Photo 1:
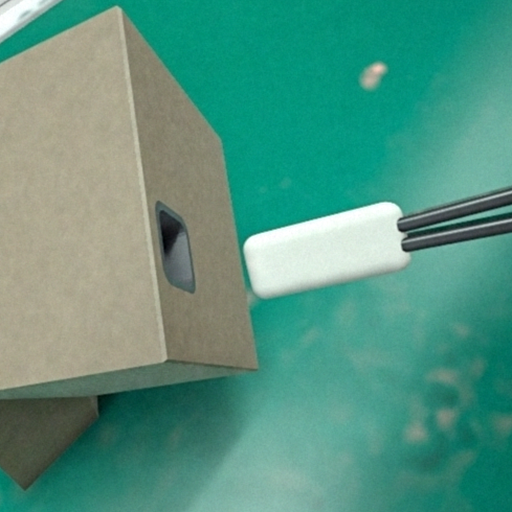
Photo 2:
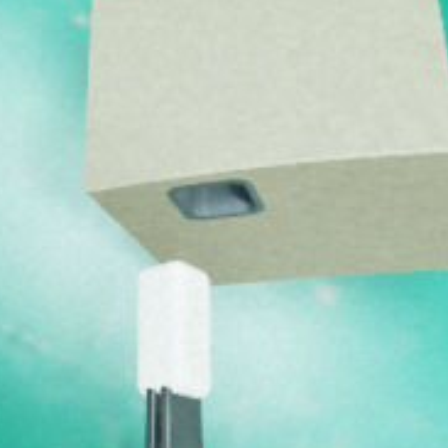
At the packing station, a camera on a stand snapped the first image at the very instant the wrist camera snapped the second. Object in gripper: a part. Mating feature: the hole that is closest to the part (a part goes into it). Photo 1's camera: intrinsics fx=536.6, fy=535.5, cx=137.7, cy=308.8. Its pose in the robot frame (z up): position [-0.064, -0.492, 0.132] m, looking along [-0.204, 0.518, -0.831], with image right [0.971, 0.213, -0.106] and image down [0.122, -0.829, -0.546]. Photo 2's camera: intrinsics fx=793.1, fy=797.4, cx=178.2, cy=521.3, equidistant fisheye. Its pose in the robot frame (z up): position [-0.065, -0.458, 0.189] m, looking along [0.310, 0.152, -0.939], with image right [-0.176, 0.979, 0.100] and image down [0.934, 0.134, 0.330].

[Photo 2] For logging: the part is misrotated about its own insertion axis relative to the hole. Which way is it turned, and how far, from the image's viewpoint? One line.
counterclockwise 18 degrees

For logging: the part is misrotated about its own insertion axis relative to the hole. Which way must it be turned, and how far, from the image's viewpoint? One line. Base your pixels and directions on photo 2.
clockwise 18 degrees

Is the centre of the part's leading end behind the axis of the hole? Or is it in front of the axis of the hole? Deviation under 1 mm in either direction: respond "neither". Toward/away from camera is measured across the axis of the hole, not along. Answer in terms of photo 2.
neither

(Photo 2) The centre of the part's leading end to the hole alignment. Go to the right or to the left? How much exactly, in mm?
7 mm right

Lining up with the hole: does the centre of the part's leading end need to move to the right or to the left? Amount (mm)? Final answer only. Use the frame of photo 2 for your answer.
7 mm right
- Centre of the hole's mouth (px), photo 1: (176, 248)
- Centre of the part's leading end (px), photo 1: (251, 267)
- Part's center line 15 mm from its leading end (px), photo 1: (369, 241)
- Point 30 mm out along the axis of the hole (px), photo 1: (392, 192)
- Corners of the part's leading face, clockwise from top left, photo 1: (238, 240), (250, 236), (263, 292), (253, 302)
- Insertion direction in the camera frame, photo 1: [-0.89, 0.19, 0.42]
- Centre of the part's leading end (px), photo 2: (173, 269)
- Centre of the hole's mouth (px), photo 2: (216, 200)
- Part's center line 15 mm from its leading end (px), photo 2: (174, 369)
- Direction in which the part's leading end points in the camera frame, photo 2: [-0.01, -1.00, 0.02]
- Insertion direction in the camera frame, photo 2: [0.00, -1.00, 0.03]
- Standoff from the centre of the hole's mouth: 11 mm
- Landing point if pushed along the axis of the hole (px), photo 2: (173, 199)
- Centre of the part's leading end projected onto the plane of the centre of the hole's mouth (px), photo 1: (176, 285)
